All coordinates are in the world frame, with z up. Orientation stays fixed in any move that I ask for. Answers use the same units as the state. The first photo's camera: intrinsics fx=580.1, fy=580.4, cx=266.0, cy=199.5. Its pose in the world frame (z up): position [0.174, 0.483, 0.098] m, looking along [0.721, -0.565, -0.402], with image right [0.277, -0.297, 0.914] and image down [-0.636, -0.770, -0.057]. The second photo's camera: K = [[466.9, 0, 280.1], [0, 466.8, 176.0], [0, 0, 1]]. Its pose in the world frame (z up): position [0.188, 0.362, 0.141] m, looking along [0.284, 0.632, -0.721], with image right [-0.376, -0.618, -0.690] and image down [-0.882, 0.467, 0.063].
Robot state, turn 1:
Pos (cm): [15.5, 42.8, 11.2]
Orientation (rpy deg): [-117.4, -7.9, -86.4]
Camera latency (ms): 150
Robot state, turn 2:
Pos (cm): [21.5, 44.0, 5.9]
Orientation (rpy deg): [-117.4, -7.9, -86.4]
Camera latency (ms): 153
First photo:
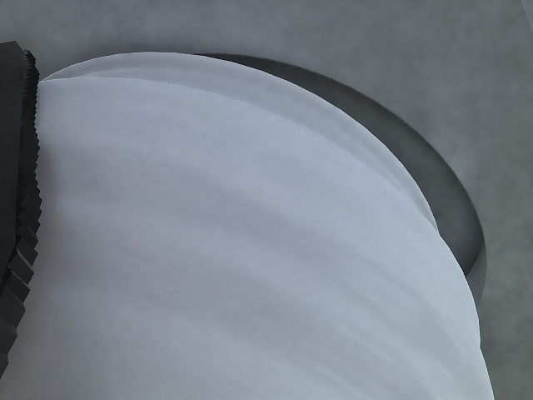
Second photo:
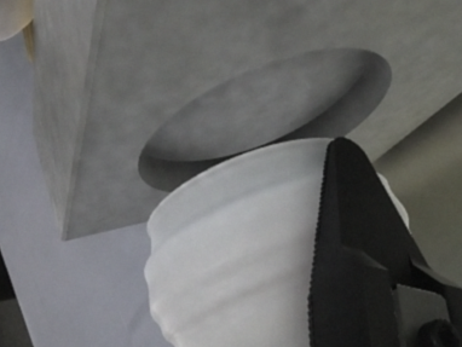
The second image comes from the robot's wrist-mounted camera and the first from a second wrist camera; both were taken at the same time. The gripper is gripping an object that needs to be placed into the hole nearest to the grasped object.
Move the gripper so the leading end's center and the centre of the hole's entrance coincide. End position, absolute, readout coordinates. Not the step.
[22.6, 42.9, 5.8]
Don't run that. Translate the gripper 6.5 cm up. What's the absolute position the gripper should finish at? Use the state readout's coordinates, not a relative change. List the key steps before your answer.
Now at [21.5, 44.0, 5.9]
Move by [0.0, 0.0, 6.5]
x: 21.5 + 0.0 = 21.5
y: 44.0 + 0.0 = 44.0
z: 5.9 + 6.5 = 12.4
Final answer: [21.5, 44.0, 12.4]
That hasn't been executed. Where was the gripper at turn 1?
[15.5, 42.8, 11.2]
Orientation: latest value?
[-117.4, -7.9, -86.4]
